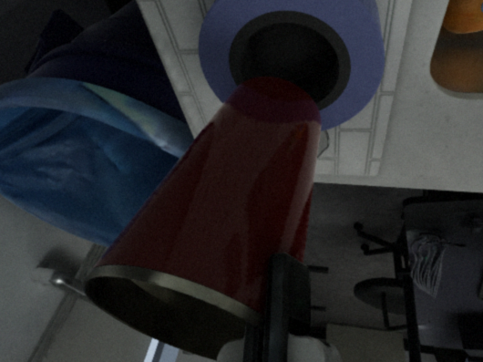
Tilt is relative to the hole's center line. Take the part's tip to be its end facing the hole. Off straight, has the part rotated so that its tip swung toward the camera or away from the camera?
Away from the camera
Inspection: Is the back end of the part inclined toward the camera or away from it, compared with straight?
The back end is inclined 3.9° toward the camera.
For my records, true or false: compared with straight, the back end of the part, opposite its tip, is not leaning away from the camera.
True
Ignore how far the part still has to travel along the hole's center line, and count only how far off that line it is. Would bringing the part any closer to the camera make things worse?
No
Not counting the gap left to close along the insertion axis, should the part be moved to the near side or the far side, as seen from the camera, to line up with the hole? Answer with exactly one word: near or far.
near
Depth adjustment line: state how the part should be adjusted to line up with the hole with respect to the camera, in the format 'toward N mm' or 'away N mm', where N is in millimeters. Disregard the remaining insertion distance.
toward 21 mm
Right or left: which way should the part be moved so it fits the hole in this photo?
right
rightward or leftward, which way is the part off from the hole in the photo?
leftward
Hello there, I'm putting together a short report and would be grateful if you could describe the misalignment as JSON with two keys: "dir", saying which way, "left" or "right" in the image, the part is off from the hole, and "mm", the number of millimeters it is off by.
{"dir": "left", "mm": 3}
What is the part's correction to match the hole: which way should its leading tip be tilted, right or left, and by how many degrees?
Left, 6.8 degrees
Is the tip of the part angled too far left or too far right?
Too far right
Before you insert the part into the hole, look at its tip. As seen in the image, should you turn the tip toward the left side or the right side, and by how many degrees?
The left side, 6.8 degrees
